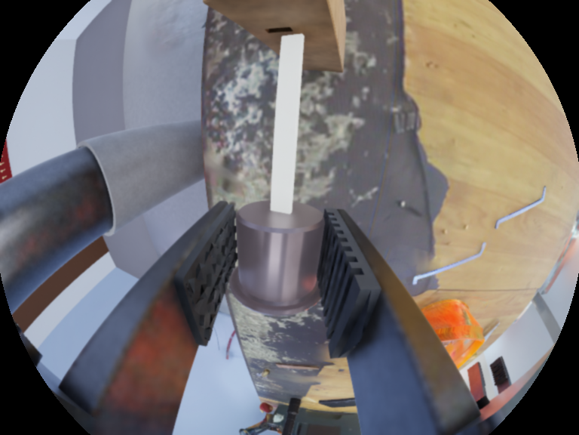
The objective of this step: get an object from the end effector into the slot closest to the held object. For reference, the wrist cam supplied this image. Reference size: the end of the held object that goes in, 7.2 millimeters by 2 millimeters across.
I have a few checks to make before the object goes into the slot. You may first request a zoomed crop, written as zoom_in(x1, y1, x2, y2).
zoom_in(220, 10, 360, 150)
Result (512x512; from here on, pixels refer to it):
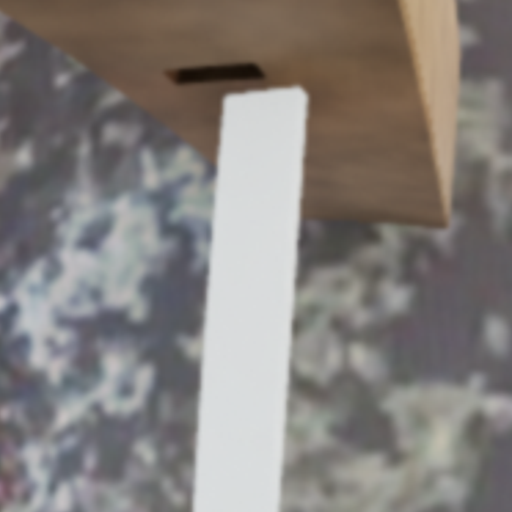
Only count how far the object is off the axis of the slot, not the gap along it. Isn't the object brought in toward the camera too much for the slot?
Yes
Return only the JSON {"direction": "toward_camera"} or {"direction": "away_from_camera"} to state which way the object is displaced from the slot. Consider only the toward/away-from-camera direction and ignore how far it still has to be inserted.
{"direction": "toward_camera"}
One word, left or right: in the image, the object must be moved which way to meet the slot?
left
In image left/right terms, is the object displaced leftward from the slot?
No
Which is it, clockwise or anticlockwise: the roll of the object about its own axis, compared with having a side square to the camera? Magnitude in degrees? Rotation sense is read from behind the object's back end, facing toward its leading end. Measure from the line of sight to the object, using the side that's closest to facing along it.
Anticlockwise, 23 degrees
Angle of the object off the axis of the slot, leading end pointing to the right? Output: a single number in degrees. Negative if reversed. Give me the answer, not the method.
0
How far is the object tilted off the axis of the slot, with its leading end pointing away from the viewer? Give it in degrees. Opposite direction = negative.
8
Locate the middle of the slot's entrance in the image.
[214, 73]
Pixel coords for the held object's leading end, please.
[265, 94]
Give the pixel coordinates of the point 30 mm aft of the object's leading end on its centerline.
[242, 398]
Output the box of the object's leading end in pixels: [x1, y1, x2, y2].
[223, 85, 308, 104]
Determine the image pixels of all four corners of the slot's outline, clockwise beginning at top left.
[160, 71], [255, 62], [267, 78], [176, 84]
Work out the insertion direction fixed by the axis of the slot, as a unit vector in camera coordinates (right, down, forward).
[0.07, -0.88, -0.47]
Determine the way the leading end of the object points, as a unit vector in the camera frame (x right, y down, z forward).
[0.07, -0.94, -0.35]
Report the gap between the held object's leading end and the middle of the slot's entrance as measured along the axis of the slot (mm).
3.1 mm
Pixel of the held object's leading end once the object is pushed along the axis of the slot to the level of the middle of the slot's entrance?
[268, 67]
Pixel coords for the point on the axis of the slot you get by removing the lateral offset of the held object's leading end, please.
[211, 100]
